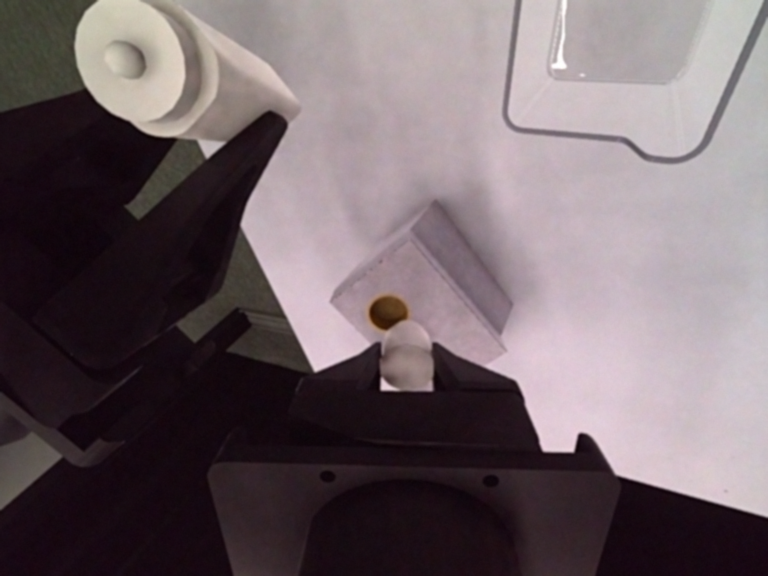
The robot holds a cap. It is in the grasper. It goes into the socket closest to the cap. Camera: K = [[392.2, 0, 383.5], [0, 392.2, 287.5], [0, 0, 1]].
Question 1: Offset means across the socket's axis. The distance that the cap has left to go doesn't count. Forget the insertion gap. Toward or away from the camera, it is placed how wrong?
Too much toward the camera

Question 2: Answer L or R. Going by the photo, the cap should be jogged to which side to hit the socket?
L

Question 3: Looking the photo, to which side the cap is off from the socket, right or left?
Right
